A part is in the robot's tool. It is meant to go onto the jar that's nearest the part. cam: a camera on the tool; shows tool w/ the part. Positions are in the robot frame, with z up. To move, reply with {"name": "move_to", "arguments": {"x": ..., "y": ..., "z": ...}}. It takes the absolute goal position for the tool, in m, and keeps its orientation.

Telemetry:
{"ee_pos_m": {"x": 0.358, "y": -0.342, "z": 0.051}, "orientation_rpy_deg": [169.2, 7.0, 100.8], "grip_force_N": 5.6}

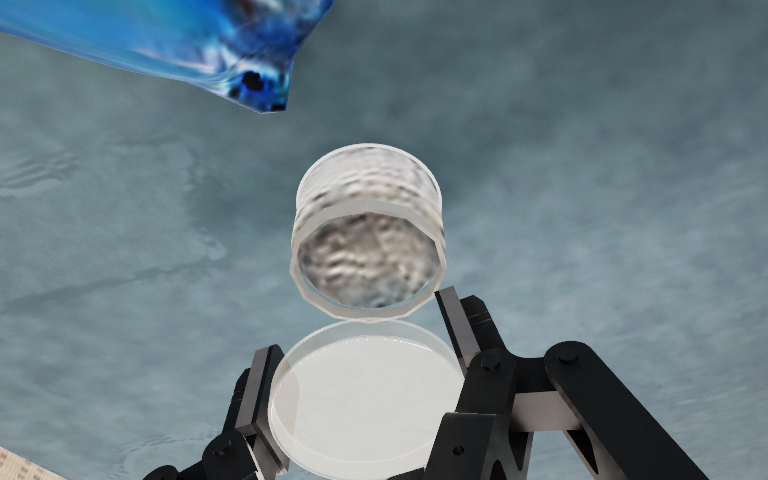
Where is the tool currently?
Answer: {"x": 0.358, "y": -0.342, "z": 0.051}
